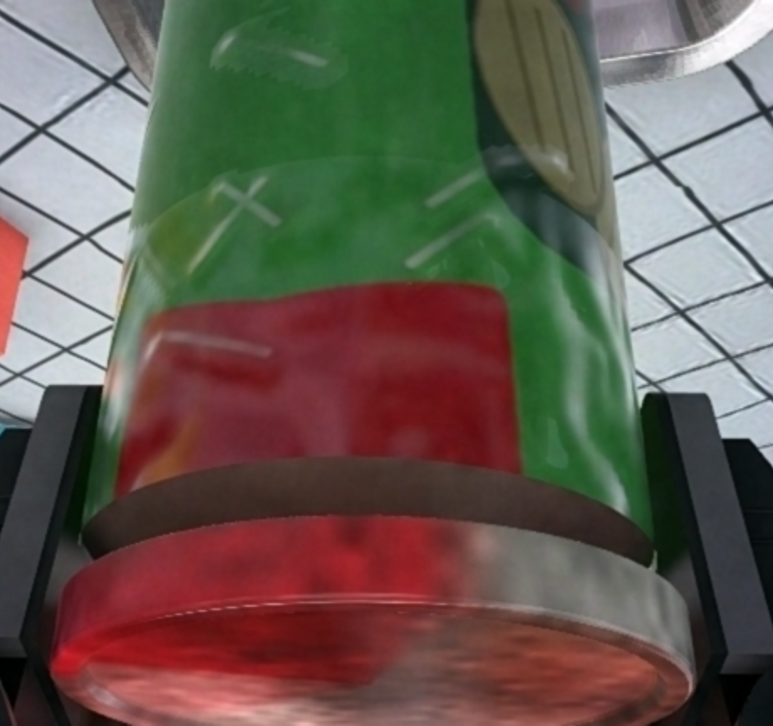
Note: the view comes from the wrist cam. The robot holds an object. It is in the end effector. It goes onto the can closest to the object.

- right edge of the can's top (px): [649, 572]
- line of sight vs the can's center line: 71°
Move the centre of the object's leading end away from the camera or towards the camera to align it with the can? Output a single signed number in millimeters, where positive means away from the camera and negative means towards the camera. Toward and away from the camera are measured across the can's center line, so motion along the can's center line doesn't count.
+3
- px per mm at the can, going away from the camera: 2.9
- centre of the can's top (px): [365, 564]
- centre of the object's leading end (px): [370, 629]
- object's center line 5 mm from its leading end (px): [370, 674]
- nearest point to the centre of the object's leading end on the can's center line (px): [363, 637]
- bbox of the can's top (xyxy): [83, 442, 654, 642]
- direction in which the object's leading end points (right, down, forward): [0.03, -0.87, 0.50]
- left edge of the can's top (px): [85, 556]
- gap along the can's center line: 9 mm
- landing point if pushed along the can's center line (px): [372, 554]
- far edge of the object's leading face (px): [368, 699]
